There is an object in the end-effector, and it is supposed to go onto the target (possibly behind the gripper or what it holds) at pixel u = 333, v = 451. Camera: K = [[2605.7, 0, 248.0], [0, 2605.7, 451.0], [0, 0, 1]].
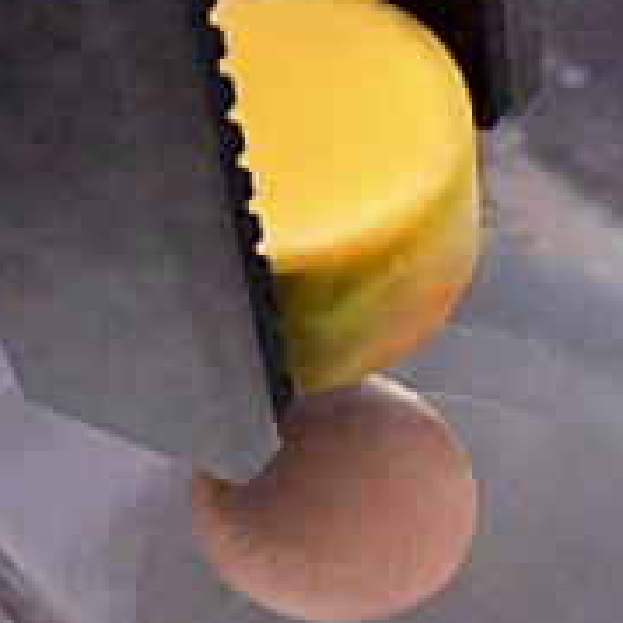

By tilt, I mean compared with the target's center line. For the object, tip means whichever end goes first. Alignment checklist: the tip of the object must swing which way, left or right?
left

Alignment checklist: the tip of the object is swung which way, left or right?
right

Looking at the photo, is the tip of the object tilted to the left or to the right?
To the right.

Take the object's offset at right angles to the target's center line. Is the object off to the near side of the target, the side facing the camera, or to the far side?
far

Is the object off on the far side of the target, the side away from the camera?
Yes

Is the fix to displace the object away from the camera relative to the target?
No

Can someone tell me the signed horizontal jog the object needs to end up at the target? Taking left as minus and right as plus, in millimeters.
+4.6 mm

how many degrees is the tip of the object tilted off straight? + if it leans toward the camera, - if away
+2°
